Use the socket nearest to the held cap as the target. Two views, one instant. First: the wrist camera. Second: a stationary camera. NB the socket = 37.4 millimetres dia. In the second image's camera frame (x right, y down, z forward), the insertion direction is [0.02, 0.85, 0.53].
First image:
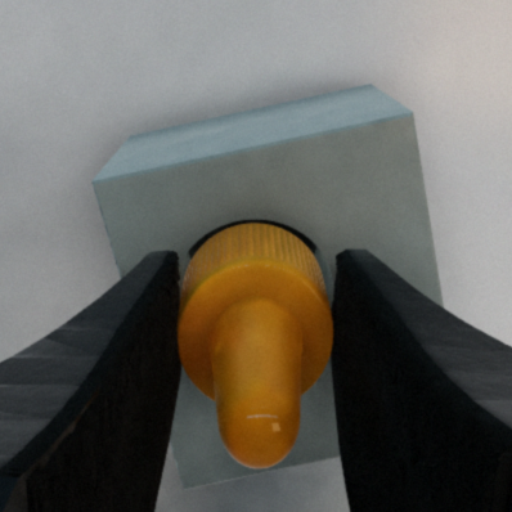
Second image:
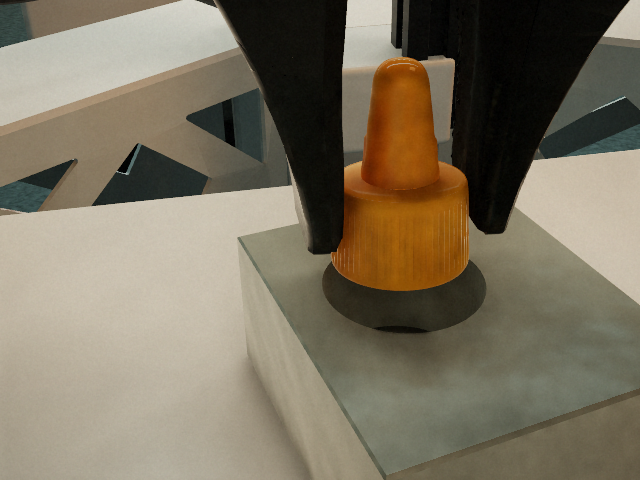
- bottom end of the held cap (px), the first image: (253, 290)
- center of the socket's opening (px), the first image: (254, 294)
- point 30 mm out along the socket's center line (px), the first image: (256, 391)
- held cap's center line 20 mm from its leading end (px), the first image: (255, 339)
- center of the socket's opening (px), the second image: (403, 281)
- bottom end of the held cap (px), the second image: (399, 258)
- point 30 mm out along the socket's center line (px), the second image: (408, 164)
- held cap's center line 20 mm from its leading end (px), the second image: (399, 176)
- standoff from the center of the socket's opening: 4.2 mm
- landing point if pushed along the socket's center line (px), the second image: (398, 273)
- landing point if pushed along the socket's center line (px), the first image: (253, 280)
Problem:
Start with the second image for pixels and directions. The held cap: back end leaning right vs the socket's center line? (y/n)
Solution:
no
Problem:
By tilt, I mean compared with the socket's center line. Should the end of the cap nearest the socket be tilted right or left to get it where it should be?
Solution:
left
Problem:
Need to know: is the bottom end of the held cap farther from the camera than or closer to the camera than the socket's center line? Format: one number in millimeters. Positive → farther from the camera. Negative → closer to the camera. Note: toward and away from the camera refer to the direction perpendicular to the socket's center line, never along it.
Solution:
+3.4
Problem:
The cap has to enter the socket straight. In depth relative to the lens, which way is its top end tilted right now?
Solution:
Away from the lens
